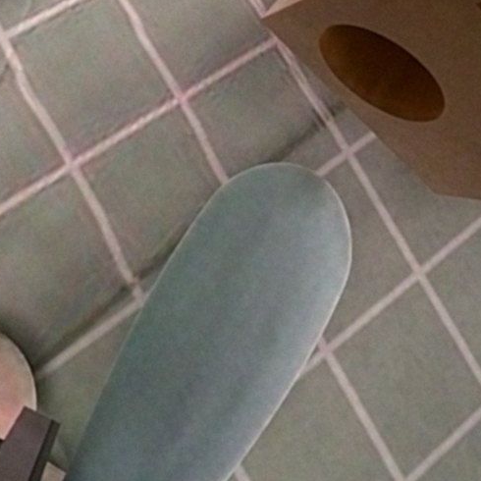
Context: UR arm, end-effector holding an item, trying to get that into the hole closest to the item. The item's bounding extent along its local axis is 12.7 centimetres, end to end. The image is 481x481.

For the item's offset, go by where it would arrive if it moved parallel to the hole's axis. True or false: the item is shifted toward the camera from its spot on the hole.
False
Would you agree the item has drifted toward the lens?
No
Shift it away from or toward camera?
Toward
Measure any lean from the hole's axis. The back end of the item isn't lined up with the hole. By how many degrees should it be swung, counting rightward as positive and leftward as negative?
-3.1°
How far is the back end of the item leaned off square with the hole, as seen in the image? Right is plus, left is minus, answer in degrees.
3.1°
